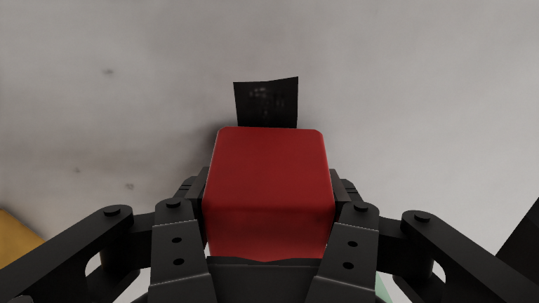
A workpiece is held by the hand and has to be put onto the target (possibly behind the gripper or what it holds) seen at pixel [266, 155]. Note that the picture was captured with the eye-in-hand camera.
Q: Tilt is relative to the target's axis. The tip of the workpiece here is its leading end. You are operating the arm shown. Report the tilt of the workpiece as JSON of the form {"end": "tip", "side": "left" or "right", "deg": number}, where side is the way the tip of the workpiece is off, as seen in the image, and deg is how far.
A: {"end": "tip", "side": "right", "deg": 12}
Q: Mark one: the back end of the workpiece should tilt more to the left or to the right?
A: right
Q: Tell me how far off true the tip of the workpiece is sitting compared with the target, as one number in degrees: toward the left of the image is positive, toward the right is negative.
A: -12°
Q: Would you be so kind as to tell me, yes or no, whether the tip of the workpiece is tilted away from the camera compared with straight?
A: No
